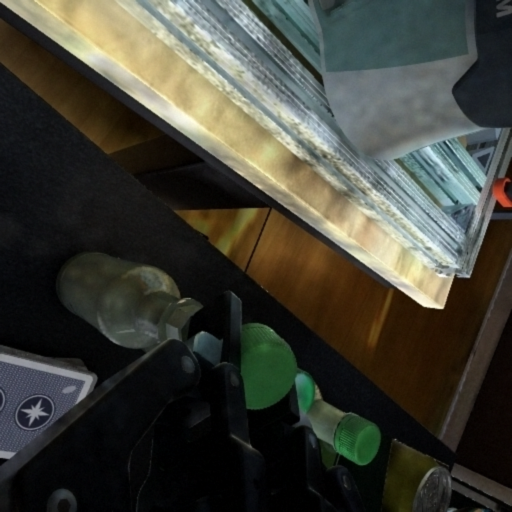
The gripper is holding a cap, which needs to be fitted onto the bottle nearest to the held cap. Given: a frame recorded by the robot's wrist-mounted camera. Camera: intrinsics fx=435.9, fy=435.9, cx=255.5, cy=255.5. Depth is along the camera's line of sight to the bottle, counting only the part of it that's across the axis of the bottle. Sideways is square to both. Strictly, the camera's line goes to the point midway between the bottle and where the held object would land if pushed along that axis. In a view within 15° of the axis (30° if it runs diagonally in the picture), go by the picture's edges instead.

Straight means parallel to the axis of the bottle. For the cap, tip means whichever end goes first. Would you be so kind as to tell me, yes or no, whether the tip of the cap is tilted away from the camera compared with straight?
Yes
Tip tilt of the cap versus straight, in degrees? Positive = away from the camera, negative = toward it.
+7.5°
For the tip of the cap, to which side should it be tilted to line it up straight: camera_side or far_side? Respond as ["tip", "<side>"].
["tip", "camera_side"]
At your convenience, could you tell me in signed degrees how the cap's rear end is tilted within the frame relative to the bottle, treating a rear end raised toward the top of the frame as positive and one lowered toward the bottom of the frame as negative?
-16.4°
